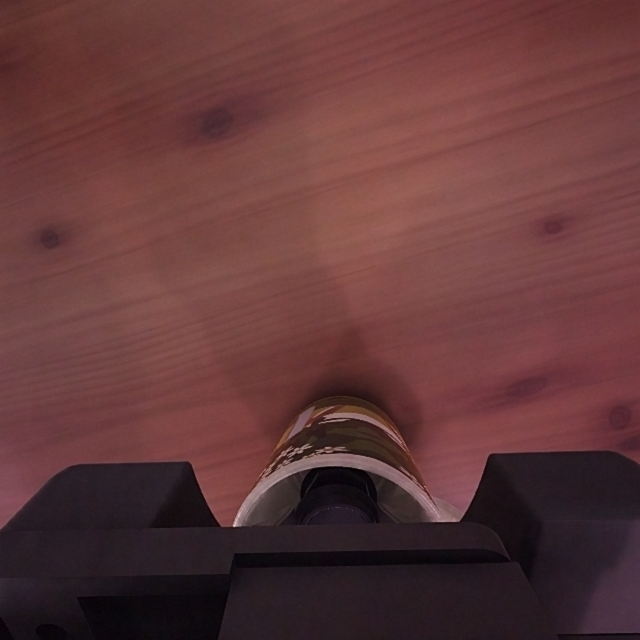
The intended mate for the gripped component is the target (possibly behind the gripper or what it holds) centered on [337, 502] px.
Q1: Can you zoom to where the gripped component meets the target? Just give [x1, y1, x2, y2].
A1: [240, 470, 400, 630]
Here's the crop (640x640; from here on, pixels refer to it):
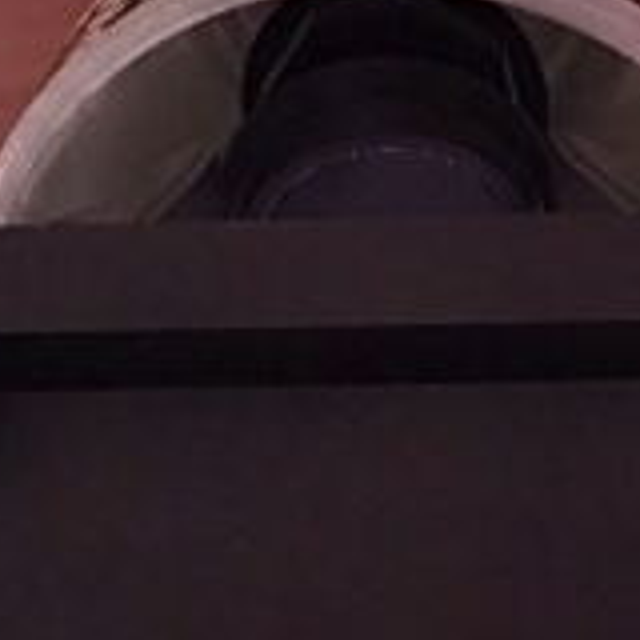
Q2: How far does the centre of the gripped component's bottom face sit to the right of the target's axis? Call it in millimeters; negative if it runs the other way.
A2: 0
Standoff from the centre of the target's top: 9 mm
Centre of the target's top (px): (391, 130)
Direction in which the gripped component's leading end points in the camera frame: [0.01, -0.27, 0.96]
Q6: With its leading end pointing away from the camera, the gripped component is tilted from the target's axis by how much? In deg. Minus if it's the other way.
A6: -9
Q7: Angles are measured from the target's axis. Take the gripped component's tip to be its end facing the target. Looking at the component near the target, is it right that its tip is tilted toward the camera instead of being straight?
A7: Yes
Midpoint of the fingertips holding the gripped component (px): (375, 172)
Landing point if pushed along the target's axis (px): (389, 138)
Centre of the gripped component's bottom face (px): (386, 196)
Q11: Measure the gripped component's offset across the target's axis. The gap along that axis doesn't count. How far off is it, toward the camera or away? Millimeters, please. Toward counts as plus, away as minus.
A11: -1 mm
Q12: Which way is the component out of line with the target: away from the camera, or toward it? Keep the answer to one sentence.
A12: It is out of line away from the camera.
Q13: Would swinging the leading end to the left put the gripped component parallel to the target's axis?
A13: No
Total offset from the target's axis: 1 mm
